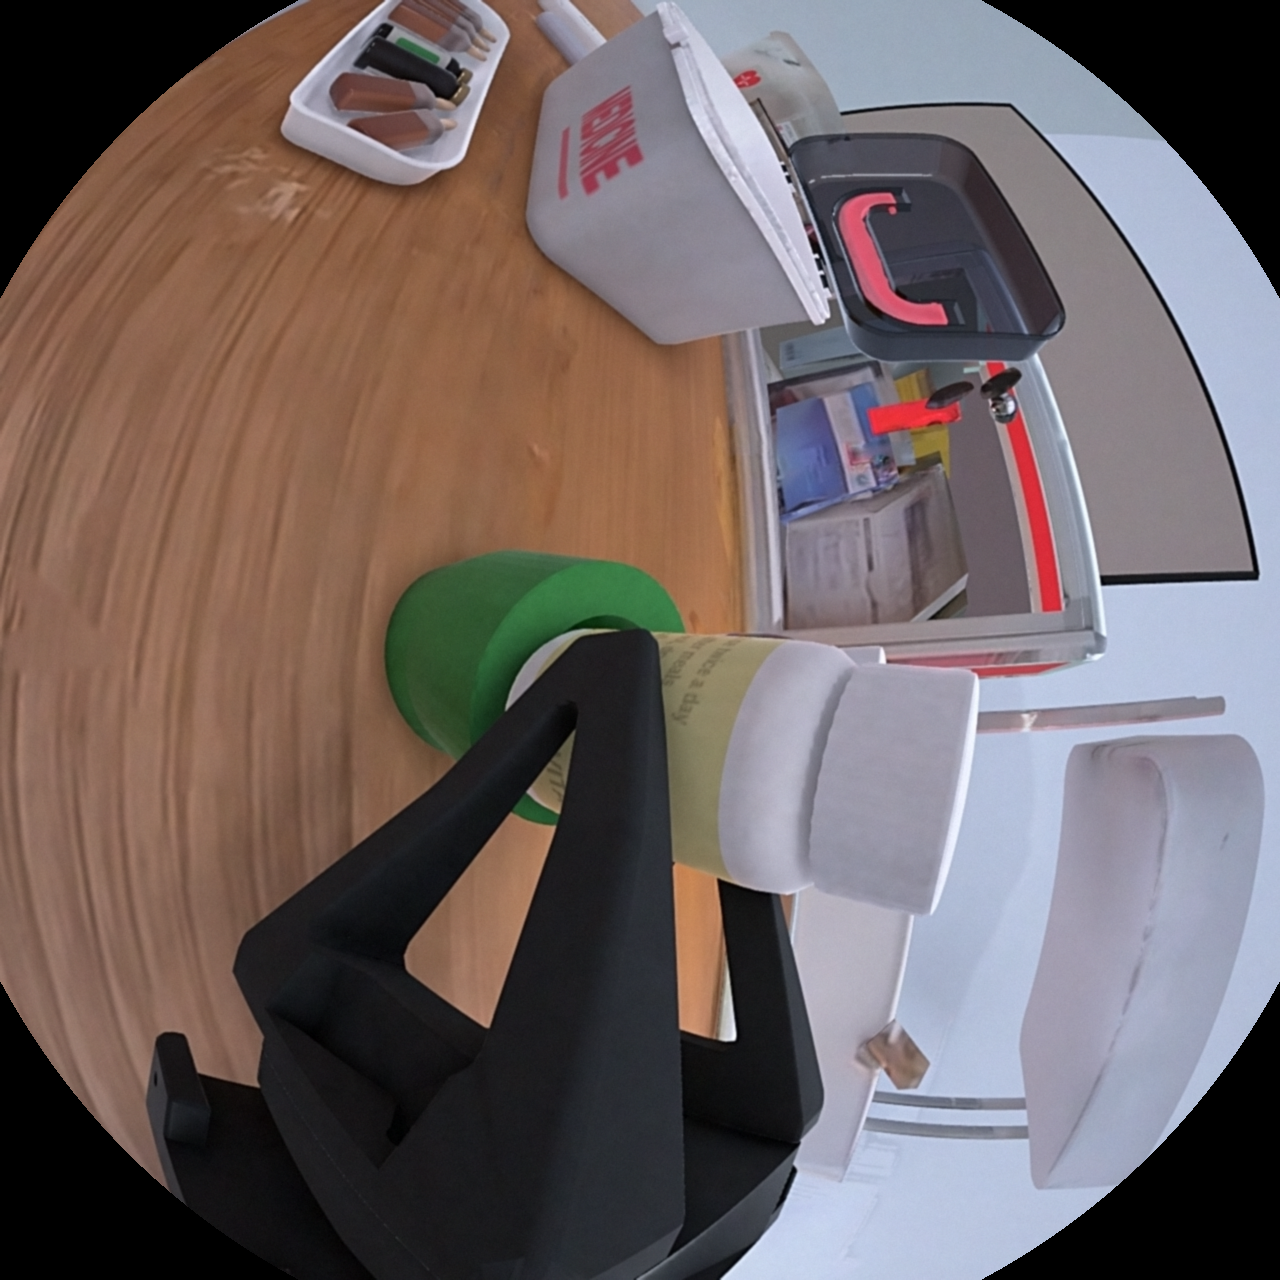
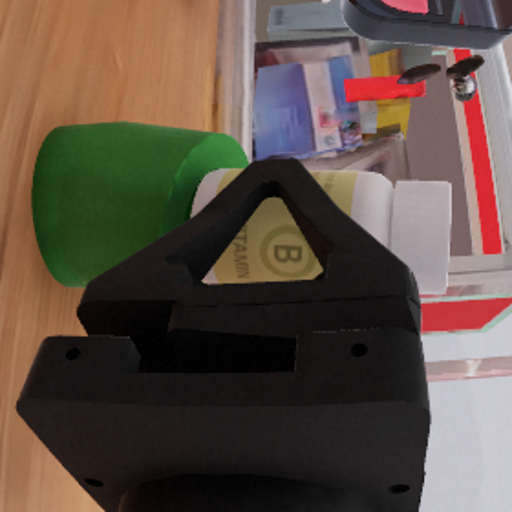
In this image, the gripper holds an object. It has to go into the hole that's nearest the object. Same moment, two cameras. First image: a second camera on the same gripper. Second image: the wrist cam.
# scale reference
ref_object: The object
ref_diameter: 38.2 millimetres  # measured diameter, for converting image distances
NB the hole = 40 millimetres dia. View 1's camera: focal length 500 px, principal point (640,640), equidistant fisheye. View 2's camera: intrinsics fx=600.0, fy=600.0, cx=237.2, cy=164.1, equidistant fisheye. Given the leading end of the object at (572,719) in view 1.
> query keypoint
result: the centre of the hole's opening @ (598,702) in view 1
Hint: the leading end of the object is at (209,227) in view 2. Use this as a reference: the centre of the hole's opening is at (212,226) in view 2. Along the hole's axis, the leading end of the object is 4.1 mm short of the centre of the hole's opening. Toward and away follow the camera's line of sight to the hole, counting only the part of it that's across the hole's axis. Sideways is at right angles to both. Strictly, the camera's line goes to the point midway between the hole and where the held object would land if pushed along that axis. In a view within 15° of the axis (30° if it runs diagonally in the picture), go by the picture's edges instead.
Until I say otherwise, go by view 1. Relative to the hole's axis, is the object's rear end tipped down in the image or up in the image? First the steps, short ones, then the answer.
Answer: Leading end at (572,719)
50 mm back along its center line: (797,768)
If it were straight, that would be at (776,822)
The difference has a component of 57.6 px up in the image
At about 6.76 px/mm, that's 57.6 / 6.76 = 8.5 mm
Its rear end leans asin(8.5 / 50) = 10° that way, so its leading end points down in the image
=> Up

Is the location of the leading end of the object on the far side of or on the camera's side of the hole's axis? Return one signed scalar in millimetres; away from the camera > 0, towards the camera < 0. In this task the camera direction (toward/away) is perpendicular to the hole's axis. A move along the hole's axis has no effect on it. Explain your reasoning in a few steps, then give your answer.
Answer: View 1: leading end at (572,719), hole at (598,702)
View 2: leading end at (209,227), hole at (212,226)
Let g be the gap along the axis, d the offset away from view 1's camera, and s the offset downward in view 1
s ≈ 6.0 mm
In view 1 it looks -3.5 mm out along the axis: 0.69 g + 0.72 d - 0.03 s = -3.5
In view 2 it looks -1.1 mm out along the axis: 0.89 g + 0.39 d - 0.25 s = -1.1
Solving: g = 4.3 mm, d = -8.7 mm
=> -8.7
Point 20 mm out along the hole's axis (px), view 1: (661,730)
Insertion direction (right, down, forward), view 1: [-0.68, -0.20, 0.70]
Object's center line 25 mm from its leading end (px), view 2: (284,231)
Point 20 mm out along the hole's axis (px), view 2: (266,237)
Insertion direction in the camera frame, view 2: [-0.89, -0.14, 0.44]
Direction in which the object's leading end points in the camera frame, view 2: [-0.94, -0.02, 0.33]
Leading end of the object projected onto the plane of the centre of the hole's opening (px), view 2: (198,225)
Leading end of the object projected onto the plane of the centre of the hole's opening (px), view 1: (560,713)
